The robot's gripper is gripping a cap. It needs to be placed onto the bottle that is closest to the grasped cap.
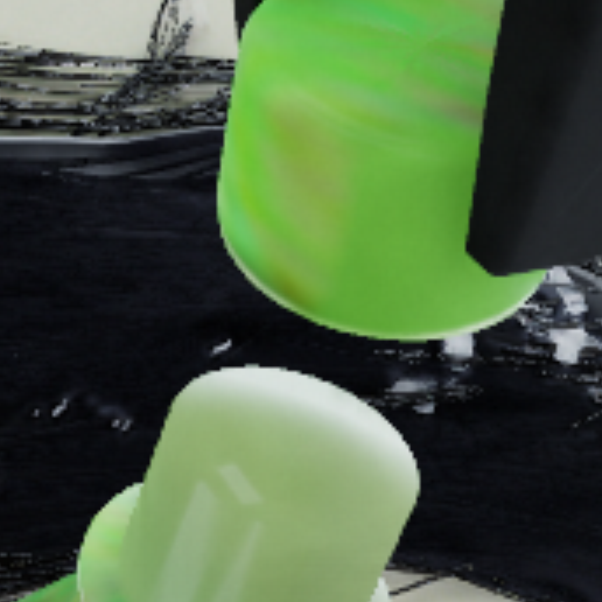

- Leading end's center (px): x=386, y=225
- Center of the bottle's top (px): x=296, y=446
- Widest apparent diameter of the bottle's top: 262 px
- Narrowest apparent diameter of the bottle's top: 155 px
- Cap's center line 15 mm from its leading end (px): x=412, y=86
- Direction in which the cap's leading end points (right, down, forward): [-0.17, 0.79, 0.58]
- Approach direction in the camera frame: [-0.36, 0.84, 0.40]
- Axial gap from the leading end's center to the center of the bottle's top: 22.9 mm
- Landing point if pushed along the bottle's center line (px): x=304, y=424
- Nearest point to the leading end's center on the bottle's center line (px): x=380, y=244
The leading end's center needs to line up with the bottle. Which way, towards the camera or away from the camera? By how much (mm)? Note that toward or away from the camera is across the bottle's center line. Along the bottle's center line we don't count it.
Towards, 3.8 mm
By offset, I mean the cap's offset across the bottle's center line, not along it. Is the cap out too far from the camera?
Yes
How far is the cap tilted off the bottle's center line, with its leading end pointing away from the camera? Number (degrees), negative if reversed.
12.2
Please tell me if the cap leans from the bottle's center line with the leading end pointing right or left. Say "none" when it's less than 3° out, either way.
Right
